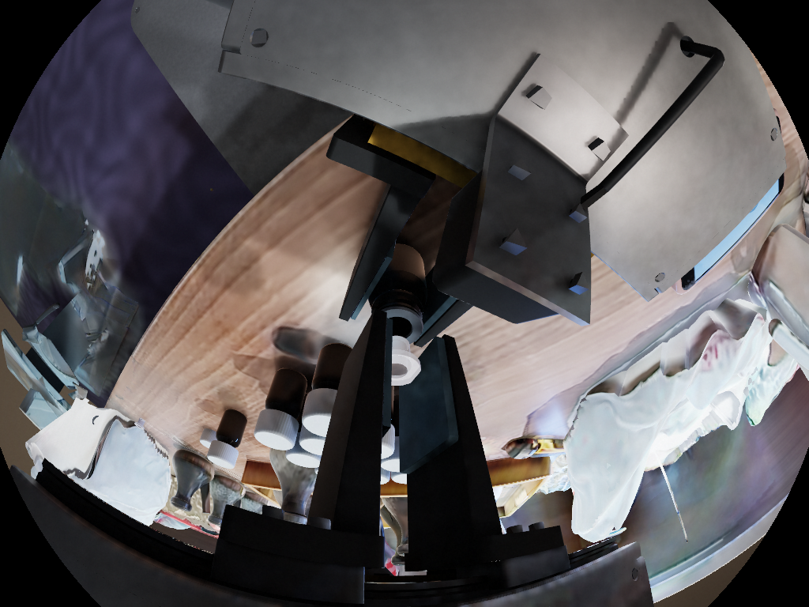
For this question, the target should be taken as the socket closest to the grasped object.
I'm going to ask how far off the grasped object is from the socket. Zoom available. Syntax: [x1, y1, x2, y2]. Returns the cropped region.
[350, 280, 450, 380]
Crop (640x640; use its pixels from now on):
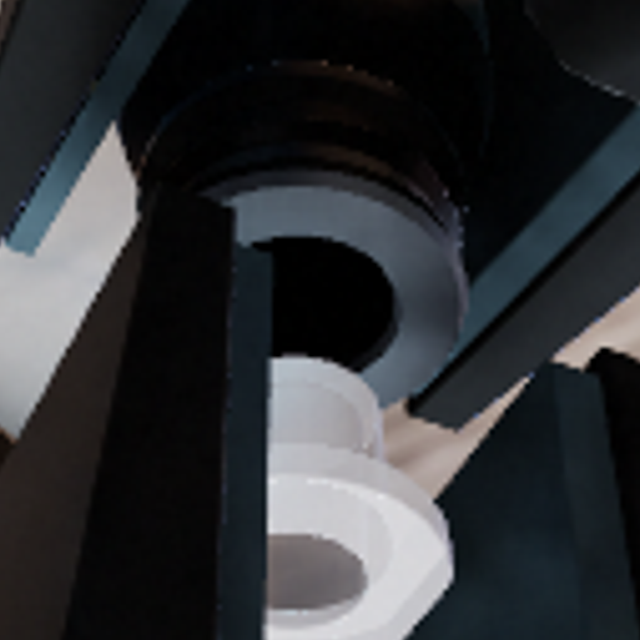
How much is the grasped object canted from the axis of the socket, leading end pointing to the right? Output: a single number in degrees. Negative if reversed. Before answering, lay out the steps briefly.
Leading end at (294, 417)
10 mm back along its center line: (292, 548)
If it were straight, that would be at (292, 548)
The difference has a component of 0.5 px to the right
At about 18.53 px/mm, that's 0.5 / 18.53 = 0.0 mm
Its back end leans asin(0.0 / 10) = 0° that way
So: 0
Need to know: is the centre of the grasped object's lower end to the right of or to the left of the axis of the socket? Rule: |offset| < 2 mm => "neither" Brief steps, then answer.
Leading end at (294, 417), socket at (299, 313)
Gap along the axis ≈ 2.4 mm
Pushed straight in, it lands at (294, 388)
Its miss has a component of 3.5 px to the left
Scale that way ≈ 17.35 px/mm
Offset = 3.5 / 17.35 = 0.2 mm
So: neither
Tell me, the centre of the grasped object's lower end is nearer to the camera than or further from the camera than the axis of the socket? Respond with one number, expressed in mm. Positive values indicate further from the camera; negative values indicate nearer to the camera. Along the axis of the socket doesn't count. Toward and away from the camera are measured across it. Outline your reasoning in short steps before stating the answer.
Leading end at (294, 417), socket at (299, 313)
Gap along the axis ≈ 2.4 mm
Pushed straight in, it lands at (294, 388)
Its miss has a component of 75.2 px further from the camera
Scale that way ≈ 12.56 px/mm
Offset = 75.2 / 12.56 = 6.0 mm
So: 6.0
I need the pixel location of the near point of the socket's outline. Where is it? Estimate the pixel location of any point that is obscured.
(300, 238)
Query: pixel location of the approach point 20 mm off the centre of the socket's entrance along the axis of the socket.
(295, 587)
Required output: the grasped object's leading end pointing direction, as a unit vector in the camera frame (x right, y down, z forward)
[-0.01, -0.61, 0.79]
